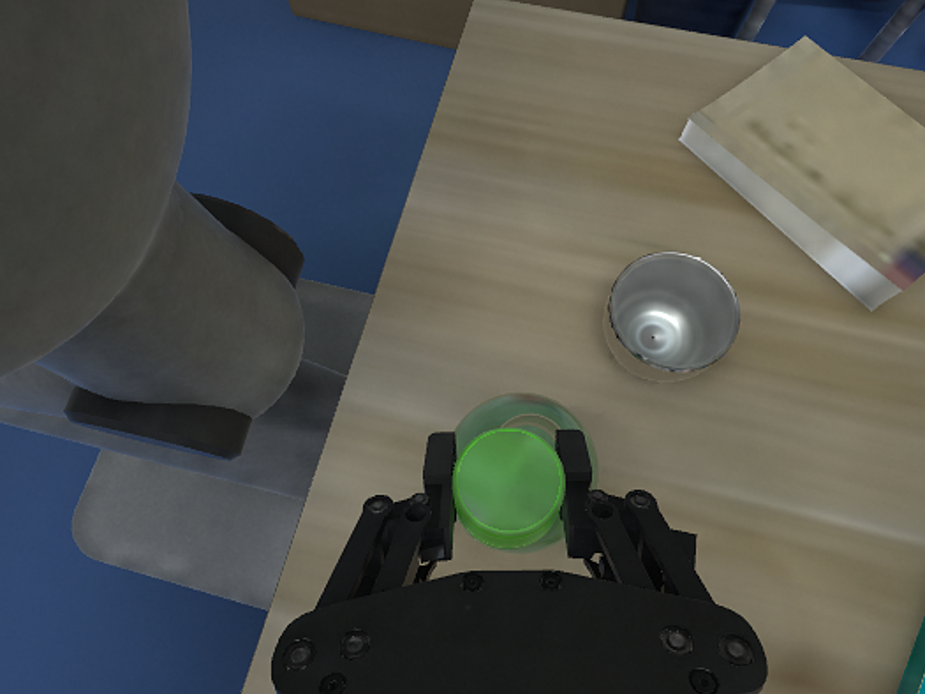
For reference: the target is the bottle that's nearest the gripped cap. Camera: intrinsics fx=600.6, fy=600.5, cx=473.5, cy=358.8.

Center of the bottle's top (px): (530, 451)
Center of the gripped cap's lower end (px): (507, 495)
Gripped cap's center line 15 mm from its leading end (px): (507, 480)
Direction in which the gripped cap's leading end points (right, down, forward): [0.05, 0.45, 0.89]
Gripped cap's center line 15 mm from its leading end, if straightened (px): (508, 490)
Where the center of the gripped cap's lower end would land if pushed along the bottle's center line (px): (506, 499)
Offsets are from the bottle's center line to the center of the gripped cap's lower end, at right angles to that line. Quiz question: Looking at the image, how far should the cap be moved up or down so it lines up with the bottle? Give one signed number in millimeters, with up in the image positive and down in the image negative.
+15.1 mm
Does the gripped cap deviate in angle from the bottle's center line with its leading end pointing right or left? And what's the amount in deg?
Right, 0.9 degrees
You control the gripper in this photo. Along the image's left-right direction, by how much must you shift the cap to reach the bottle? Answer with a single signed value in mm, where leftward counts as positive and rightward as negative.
-7.9 mm
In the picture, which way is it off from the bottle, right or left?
left
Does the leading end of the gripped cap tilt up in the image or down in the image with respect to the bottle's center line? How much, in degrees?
Down, 9.3 degrees
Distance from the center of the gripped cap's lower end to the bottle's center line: 17.0 mm
